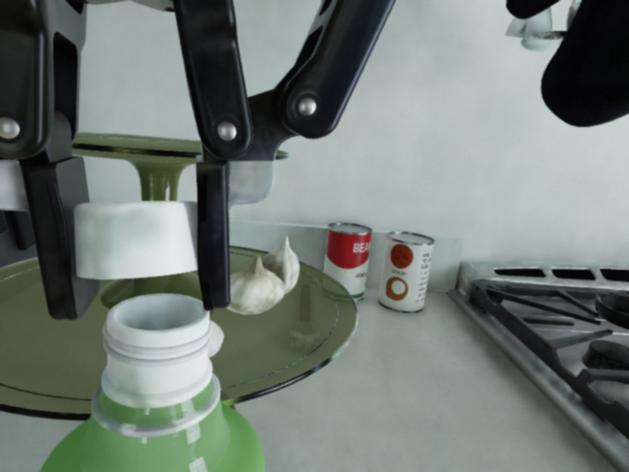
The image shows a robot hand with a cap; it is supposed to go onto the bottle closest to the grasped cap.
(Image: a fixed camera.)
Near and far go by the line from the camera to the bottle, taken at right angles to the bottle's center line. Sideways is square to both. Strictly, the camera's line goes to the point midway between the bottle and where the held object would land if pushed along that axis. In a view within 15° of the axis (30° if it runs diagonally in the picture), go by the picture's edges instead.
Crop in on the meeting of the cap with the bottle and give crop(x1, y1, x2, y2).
crop(40, 130, 290, 380)
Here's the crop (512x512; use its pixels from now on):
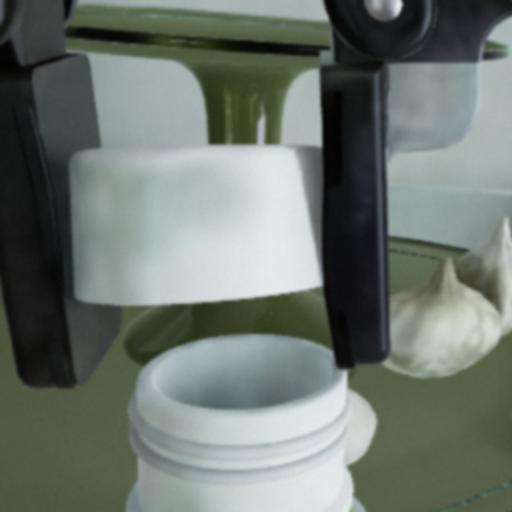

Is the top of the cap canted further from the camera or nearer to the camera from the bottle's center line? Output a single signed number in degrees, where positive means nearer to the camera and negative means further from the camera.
-12.3

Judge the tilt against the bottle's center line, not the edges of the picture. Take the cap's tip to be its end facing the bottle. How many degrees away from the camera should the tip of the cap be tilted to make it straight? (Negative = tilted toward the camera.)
12.3°

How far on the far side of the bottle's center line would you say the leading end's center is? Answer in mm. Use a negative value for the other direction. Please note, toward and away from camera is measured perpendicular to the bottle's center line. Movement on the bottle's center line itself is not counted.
-2

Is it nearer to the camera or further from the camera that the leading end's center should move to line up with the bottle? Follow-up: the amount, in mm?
further, 2 mm

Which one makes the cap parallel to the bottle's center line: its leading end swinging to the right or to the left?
left

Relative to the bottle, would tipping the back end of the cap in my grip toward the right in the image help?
Yes

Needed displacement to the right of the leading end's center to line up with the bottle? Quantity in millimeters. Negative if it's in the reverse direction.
4

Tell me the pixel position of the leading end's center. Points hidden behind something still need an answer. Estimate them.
[213, 285]

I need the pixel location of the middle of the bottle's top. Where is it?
[246, 369]

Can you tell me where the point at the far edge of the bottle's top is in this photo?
[244, 332]

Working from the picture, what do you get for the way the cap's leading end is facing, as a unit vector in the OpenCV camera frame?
[0.03, 1.00, 0.06]

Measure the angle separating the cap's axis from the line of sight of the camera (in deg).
83.4°

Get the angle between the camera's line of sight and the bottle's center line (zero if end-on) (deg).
65.9°

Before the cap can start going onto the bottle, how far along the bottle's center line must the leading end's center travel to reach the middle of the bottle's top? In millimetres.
12 mm

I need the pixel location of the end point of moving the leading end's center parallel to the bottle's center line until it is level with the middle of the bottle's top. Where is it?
[213, 376]
